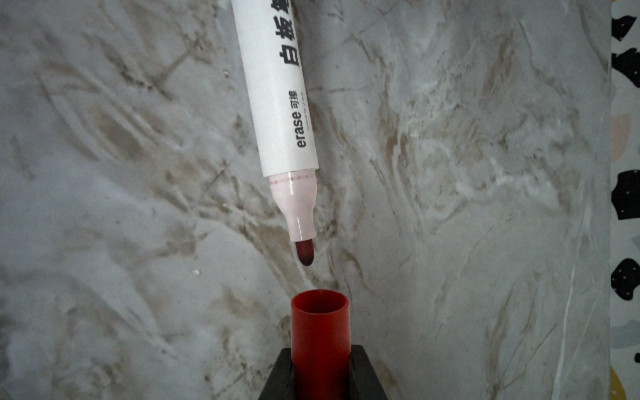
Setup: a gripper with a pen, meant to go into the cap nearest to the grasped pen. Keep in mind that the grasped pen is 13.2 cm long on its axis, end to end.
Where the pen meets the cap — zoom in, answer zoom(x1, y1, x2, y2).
zoom(190, 150, 400, 360)
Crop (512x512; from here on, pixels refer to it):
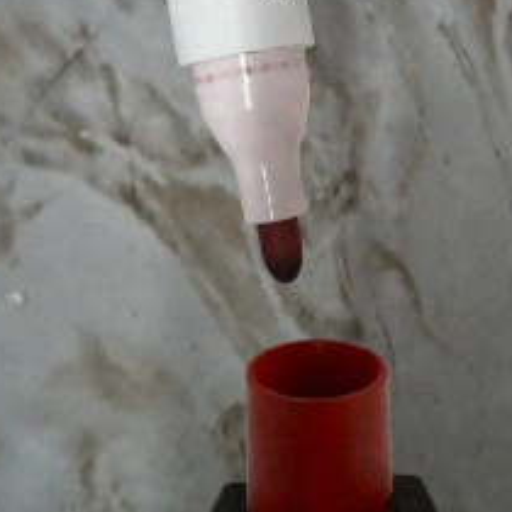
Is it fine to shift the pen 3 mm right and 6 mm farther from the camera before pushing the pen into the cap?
Not yet. That move goes the wrong way. Swing the pen's back end 8.9° right and 5.4° closer to the camera, pivoting on its leading end. Shift the pen 3 mm right and 6 mm closer to the camera. Then push it straight in.
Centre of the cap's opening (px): (316, 367)
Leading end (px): (287, 283)
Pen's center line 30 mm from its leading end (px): (242, 26)
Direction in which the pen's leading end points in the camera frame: [0.17, 0.98, 0.05]
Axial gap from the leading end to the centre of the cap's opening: 7 mm
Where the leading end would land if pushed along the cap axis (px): (289, 343)
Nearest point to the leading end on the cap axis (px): (315, 302)
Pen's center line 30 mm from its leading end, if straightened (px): (282, 21)
